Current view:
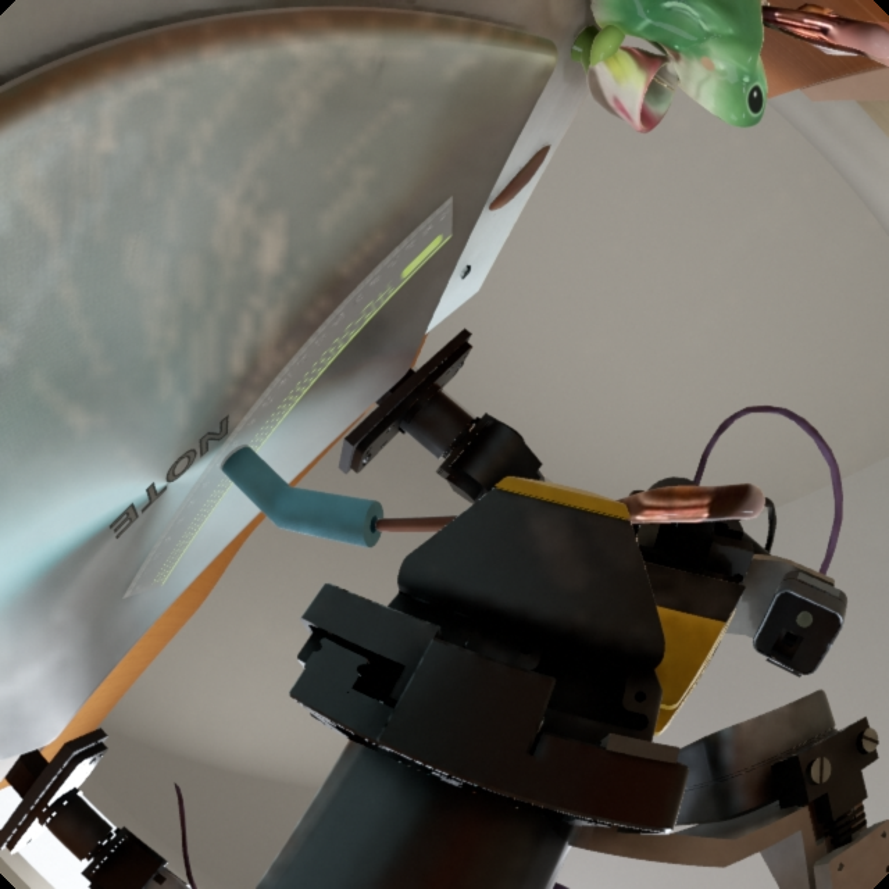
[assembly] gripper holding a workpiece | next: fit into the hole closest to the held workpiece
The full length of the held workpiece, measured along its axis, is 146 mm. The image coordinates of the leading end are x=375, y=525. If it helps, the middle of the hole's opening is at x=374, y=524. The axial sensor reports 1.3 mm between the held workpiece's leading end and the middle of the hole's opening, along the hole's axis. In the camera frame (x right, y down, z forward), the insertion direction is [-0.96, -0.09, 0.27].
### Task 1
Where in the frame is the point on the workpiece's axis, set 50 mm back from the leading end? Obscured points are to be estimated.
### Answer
x=523, y=523
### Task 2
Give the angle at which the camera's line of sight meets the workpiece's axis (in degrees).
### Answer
77.8°
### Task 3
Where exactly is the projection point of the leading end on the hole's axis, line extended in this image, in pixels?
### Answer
x=377, y=525
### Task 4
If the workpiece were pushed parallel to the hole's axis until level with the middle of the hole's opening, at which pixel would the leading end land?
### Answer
x=371, y=524
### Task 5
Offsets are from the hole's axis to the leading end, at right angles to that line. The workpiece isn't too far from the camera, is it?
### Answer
No, it isn't.
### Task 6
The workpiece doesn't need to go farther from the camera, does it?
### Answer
Yes, it does.
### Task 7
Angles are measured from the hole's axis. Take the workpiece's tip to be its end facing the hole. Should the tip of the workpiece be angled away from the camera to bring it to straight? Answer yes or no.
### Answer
yes
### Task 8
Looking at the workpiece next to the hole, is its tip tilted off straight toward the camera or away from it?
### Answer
Its tip is tilted off toward the camera.
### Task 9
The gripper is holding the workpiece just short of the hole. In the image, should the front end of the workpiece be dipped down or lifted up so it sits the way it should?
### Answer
up
